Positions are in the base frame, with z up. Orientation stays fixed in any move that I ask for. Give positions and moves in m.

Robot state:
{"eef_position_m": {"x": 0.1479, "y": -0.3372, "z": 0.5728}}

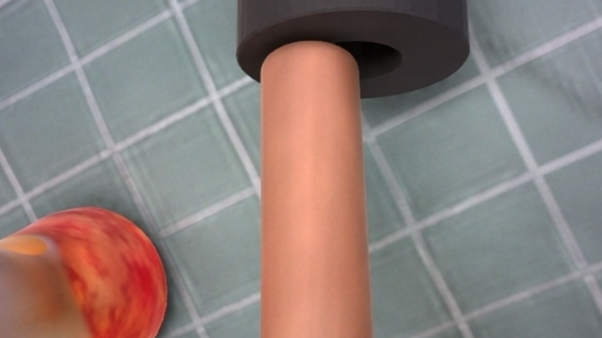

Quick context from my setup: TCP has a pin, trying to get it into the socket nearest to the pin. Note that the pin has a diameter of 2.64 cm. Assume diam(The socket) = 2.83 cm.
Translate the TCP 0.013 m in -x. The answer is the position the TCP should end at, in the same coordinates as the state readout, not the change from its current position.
{"x": 0.1349, "y": -0.3372, "z": 0.5728}
